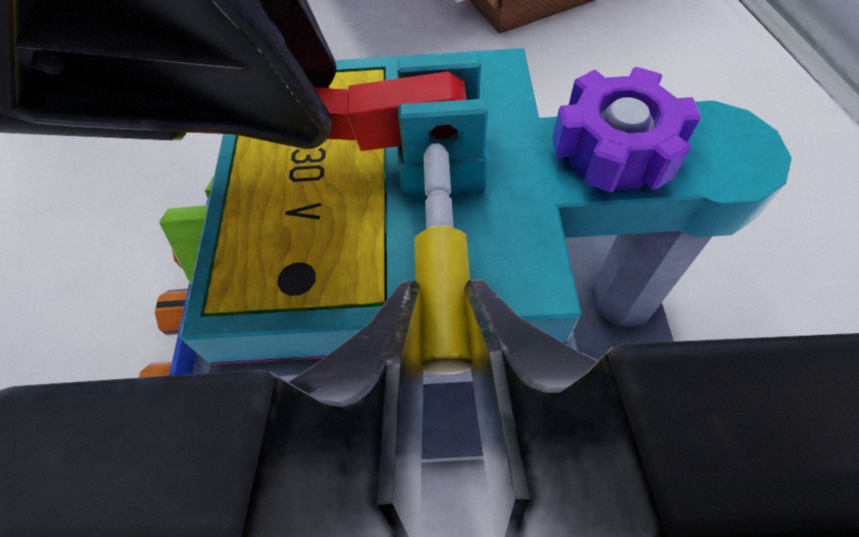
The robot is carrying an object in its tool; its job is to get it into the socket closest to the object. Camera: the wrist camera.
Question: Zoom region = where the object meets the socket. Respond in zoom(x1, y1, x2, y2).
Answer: zoom(360, 90, 490, 220)
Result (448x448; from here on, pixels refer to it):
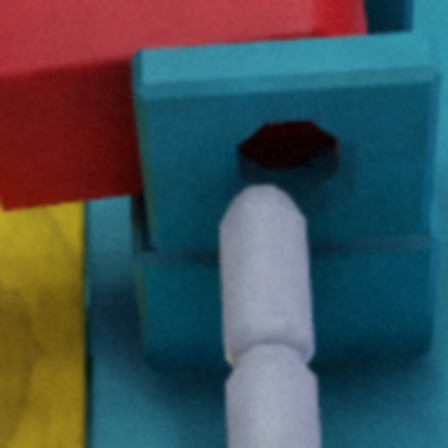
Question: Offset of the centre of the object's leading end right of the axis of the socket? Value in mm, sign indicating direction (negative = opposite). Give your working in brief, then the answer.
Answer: Leading end at x=261, y=200, socket at x=289, y=169
Gap along the axis ≈ 3.5 mm
Pushed straight in, it lands at x=259, y=173
Its miss has a component of 30.1 px left
Scale that way ≈ 10.52 px/mm
Offset = 30.1 / 10.52 = 2.9 mm
Answer: -2.9
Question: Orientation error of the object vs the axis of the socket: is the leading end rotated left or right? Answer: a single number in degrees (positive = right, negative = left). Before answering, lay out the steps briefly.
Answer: Leading end at x=261, y=200
20 mm back along its center line: x=270, y=377
If it were straight, that would be at x=269, y=369
The difference has a component of 0.3 px right
At about 11.25 px/mm, that's 0.3 / 11.25 = 0.0 mm
Its tail end leans asin(0.0 / 20) = 0° that way
Answer: 0
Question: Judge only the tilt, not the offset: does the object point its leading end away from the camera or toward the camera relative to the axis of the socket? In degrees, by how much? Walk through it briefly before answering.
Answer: If it were straight, the object would be seen about 47° from end-on
It's seen about 50° from end-on
Its tail end leans 50 - 47 = 3° away from the camera, so its leading end points toward the camera
Answer: toward, 3 degrees
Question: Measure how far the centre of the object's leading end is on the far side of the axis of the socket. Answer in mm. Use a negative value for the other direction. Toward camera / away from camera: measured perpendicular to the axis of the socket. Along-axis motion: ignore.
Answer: 0.4
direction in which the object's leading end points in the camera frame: [-0.04, -0.89, 0.45]
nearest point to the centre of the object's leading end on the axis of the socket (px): x=291, y=196
